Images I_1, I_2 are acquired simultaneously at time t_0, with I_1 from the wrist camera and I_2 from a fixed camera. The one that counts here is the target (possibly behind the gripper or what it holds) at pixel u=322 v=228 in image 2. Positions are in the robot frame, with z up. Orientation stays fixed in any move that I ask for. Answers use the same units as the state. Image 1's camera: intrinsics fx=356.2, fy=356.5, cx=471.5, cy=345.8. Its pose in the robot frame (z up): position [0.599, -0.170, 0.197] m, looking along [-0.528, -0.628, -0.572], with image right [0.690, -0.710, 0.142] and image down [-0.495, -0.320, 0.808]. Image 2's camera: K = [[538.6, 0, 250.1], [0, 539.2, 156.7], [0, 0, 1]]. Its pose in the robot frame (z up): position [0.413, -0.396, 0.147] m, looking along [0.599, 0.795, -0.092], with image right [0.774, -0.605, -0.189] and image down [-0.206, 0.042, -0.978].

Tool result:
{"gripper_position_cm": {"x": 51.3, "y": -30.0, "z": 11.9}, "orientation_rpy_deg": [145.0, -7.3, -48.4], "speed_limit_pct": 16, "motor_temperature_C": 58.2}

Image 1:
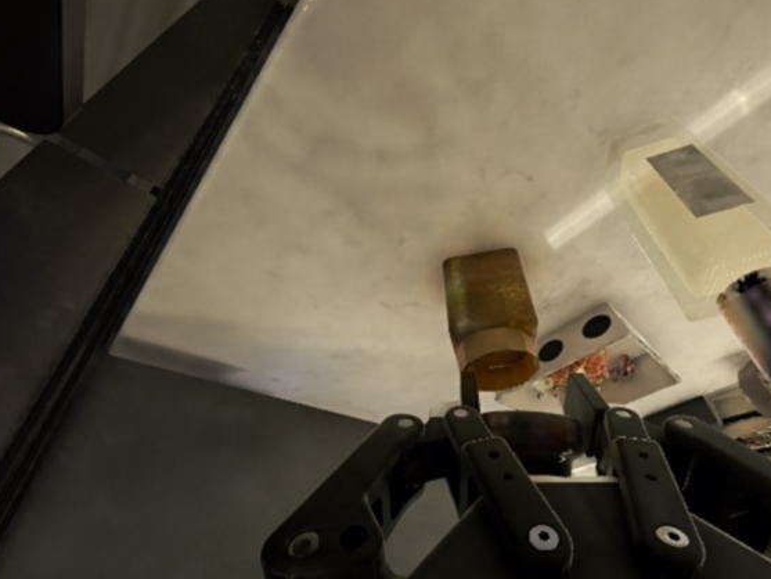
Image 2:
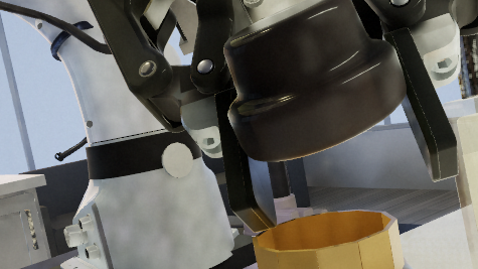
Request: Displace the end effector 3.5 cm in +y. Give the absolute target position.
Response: {"x": 51.3, "y": -26.5, "z": 11.9}

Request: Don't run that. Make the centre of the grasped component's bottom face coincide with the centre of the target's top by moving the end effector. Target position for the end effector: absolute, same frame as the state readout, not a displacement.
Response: {"x": 50.6, "y": -29.9, "z": 9.2}
